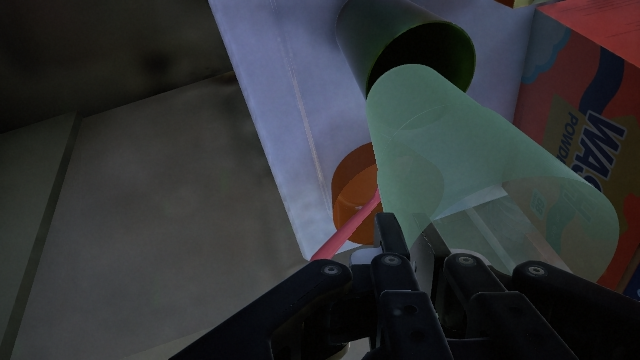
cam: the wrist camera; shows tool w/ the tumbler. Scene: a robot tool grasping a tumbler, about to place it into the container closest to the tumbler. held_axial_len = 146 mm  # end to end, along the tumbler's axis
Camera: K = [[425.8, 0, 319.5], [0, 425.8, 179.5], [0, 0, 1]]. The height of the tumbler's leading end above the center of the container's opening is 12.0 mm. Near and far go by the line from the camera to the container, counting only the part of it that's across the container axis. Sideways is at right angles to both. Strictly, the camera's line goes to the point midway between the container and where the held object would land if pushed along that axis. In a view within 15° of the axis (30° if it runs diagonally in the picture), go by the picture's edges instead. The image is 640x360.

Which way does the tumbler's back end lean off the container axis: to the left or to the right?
Left

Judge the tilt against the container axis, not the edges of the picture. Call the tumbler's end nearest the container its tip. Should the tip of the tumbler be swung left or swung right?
It should be swung left.

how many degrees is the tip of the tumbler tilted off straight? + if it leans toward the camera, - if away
-12°

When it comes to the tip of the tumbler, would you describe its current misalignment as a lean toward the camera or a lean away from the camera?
Away
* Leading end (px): [405, 103]
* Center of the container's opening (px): [421, 79]
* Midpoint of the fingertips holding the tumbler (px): [399, 235]
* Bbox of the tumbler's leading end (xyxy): [365, 63, 446, 139]
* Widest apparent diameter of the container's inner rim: 120 px
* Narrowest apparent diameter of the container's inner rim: 89 px
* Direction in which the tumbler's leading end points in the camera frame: [-0.08, -0.55, 0.83]
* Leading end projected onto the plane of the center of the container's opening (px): [398, 94]
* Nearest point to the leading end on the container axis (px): [429, 88]
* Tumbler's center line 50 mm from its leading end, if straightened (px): [441, 148]
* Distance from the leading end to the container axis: 17.2 mm
